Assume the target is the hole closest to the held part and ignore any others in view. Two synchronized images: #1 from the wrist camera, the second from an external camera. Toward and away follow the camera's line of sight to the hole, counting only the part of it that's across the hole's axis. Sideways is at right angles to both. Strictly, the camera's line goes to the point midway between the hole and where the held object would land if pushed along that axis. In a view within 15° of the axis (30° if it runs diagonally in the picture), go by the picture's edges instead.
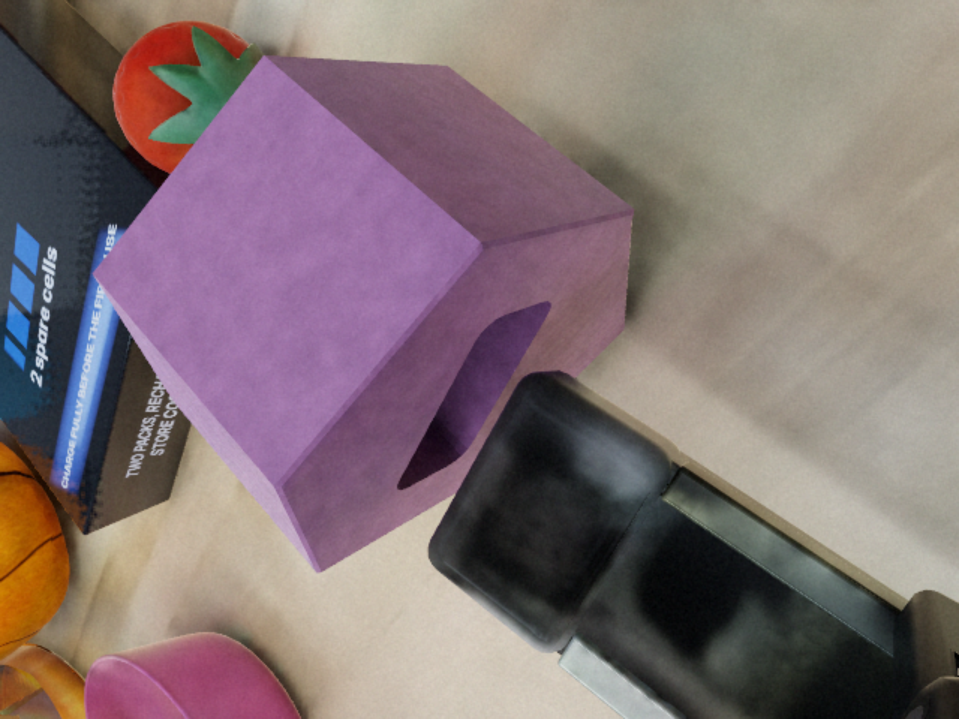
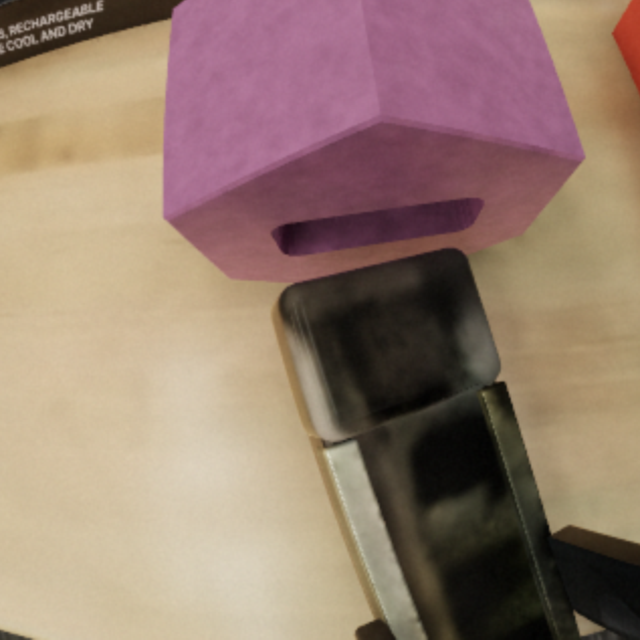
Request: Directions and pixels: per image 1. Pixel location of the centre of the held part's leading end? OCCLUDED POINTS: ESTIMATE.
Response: (486, 456)

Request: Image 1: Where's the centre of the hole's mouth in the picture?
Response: (472, 399)

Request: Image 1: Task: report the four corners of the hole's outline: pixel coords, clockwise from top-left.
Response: (484, 321), (559, 296), (463, 457), (390, 496)

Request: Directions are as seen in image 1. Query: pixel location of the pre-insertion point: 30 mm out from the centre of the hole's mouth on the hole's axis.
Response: (592, 515)

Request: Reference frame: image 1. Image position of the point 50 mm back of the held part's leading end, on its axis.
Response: (736, 637)

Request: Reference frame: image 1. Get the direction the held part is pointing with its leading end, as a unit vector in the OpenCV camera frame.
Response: [-0.78, -0.52, 0.35]

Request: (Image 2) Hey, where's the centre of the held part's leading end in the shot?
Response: (366, 269)

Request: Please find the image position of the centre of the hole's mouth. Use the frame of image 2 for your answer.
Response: (379, 228)

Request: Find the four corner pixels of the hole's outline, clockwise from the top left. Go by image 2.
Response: (266, 227), (489, 194), (470, 230), (285, 258)

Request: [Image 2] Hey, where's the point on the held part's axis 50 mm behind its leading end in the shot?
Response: (441, 507)

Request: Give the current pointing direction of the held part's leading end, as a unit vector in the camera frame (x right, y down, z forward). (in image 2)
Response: [-0.30, -0.94, 0.16]

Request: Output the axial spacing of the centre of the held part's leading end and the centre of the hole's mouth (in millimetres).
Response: 9 mm

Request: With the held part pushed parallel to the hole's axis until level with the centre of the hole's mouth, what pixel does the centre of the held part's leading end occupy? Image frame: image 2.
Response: (359, 225)

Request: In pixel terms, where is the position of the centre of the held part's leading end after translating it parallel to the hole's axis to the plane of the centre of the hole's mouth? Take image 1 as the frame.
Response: (450, 420)

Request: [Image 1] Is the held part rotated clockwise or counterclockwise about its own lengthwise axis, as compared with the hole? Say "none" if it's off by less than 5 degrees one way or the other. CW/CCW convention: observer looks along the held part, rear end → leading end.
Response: Clockwise

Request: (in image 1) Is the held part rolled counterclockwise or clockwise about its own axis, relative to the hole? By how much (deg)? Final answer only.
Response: Clockwise, 20 degrees

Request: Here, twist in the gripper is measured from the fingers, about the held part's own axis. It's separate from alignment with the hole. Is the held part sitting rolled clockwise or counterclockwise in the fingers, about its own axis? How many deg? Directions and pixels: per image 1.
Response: Clockwise, 7 degrees

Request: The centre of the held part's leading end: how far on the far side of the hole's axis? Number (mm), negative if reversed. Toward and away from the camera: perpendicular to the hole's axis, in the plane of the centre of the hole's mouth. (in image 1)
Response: 0

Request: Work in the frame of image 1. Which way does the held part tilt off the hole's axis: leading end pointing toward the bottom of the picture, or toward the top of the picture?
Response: Down

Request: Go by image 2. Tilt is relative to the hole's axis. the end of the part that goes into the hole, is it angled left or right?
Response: left

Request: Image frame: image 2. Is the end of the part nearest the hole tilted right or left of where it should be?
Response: left

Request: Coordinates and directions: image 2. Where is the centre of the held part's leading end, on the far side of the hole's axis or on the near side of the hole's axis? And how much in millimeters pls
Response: Near side, 4 mm

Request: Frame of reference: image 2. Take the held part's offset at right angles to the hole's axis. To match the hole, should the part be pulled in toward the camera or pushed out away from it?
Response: Pushed out
